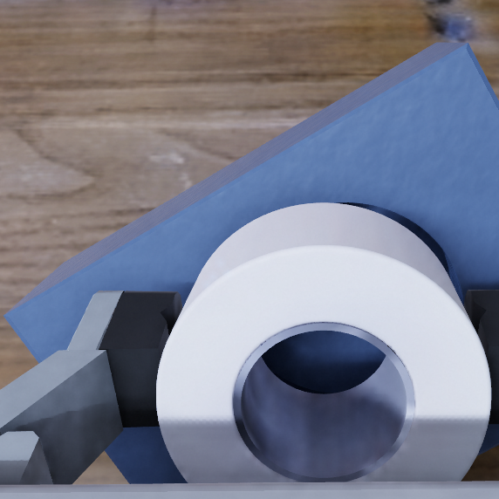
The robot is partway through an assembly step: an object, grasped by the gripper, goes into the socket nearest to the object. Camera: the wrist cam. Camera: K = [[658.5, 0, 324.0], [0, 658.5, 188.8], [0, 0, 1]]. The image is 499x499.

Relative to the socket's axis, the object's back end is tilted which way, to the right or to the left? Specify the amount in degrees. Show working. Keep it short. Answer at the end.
Leading end at (323, 333)
20 mm back along its center line: (323, 389)
If it were straight, that would be at (325, 386)
The difference has a component of 1.6 px to the left
At about 6.07 px/mm, that's 1.6 / 6.07 = 0.3 mm
Its back end leans asin(0.3 / 20) = 1° that way, so its leading end points to the right
Answer: 1 degree left
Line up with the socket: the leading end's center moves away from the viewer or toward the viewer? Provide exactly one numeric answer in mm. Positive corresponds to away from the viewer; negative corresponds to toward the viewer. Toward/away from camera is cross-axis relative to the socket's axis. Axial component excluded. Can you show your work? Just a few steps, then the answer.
Leading end at (323, 333), socket at (344, 319)
Gap along the axis ≈ 19.5 mm
Pushed straight in, it lands at (322, 295)
Its miss has a component of 24.8 px toward the viewer
Scale that way ≈ 4.18 px/mm
Offset = 24.8 / 4.18 = 5.9 mm
Answer: 5.9
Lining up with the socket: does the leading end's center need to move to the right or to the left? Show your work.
Leading end at (323, 333), socket at (344, 319)
Gap along the axis ≈ 19.5 mm
Pushed straight in, it lands at (322, 295)
Its miss has a component of 20.4 px to the left
Scale that way ≈ 4.46 px/mm
Offset = 20.4 / 4.46 = 4.6 mm
Answer: right
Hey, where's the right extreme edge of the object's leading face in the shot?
(460, 324)
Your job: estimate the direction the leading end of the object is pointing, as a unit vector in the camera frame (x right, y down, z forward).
[0.00, -0.25, 0.97]
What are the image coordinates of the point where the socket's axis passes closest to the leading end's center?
(348, 359)
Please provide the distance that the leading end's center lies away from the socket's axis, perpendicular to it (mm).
7.5
